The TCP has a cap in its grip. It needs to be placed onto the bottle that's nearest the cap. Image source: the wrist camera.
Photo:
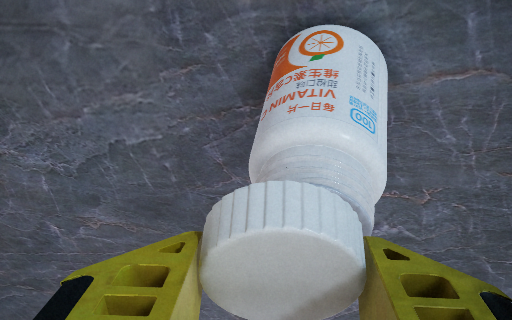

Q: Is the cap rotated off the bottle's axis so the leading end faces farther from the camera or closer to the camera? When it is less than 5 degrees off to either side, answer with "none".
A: none
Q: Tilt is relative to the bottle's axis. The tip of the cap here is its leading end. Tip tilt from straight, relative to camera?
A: 2° away from the camera.
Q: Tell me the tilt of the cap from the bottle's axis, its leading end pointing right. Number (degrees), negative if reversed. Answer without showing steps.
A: -7
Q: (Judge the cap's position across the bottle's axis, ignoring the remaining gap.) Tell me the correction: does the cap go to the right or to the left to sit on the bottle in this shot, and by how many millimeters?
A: To the right, 7 millimeters
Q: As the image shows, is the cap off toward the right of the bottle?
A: No
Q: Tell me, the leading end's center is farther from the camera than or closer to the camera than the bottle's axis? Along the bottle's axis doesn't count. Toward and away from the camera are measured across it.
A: Closer
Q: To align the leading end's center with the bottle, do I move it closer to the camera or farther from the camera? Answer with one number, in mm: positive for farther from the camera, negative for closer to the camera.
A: 9
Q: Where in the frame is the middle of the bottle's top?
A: (308, 228)
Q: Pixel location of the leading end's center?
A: (282, 235)
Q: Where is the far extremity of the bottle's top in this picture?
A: (302, 264)
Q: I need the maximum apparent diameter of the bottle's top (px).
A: 125
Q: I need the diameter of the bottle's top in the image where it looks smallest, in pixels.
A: 77
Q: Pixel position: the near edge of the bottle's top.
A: (316, 186)
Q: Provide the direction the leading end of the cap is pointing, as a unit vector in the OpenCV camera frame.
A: [0.05, -0.69, 0.73]
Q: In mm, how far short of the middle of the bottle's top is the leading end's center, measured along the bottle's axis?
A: 11 mm
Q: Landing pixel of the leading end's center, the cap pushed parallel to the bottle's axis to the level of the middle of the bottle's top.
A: (288, 203)
